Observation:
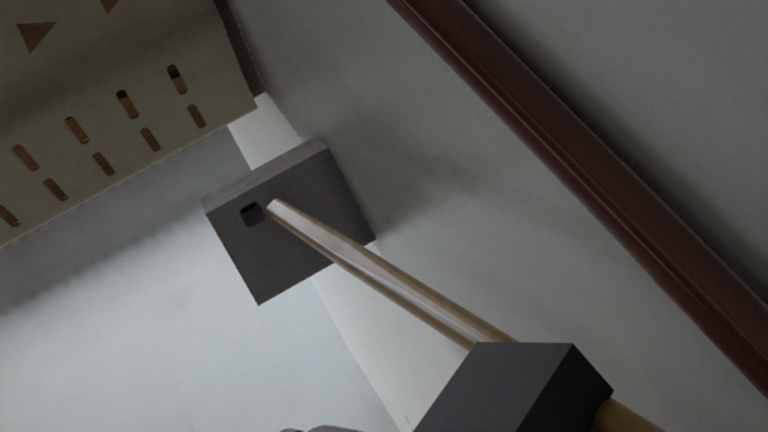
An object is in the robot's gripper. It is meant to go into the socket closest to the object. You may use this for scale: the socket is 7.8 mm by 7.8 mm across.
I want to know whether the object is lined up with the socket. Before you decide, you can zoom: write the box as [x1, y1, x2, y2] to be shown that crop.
[220, 160, 320, 260]
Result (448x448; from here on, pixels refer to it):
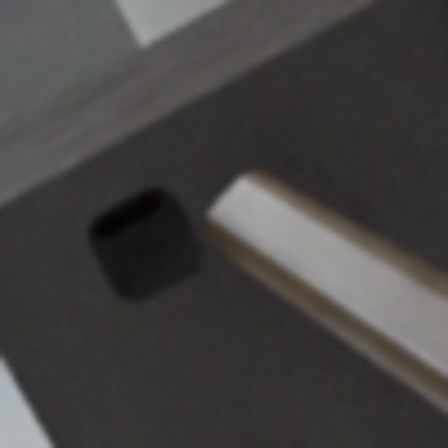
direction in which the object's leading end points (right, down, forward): [-0.29, -0.12, 0.95]
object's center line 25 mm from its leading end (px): (322, 263)
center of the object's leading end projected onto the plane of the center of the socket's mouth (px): (212, 167)
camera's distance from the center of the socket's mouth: 32.4 cm
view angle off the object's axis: 12°
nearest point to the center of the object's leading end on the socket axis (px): (182, 305)
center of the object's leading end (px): (254, 220)

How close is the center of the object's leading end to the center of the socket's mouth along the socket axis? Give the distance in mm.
Hard to tell when looking along the axis: about 0 to 33 mm. A side view would settle it.
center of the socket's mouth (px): (146, 245)
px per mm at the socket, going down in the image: 12.6

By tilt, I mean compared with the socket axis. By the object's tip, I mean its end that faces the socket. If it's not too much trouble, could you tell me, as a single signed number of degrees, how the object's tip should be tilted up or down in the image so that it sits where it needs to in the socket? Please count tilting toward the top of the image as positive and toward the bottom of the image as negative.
+3°

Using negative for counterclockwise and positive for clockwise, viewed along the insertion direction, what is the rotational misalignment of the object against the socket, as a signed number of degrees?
-16°

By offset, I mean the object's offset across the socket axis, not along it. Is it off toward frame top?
Yes

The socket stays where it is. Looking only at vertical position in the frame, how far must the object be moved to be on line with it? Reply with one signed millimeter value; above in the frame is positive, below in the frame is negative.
-6 mm

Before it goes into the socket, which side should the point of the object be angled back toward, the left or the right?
It should be angled back toward the right.

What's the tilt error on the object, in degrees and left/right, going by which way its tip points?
3° left
